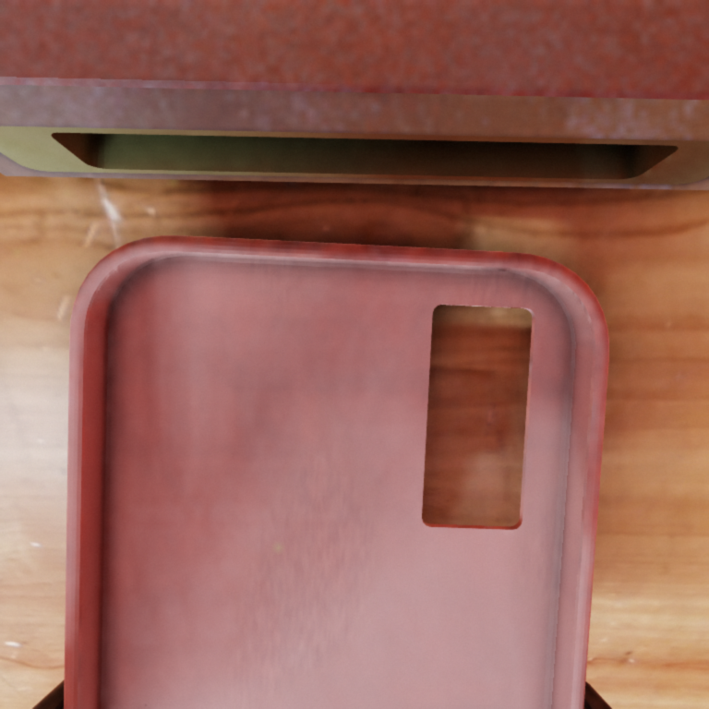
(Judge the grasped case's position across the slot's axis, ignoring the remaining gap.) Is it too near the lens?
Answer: No
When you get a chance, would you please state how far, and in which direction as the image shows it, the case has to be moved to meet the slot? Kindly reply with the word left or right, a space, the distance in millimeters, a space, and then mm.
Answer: right 2 mm
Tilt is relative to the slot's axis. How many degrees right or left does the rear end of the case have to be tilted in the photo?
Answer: 1.6° right.
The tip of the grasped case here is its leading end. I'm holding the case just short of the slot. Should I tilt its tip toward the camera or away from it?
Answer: Away from the camera.
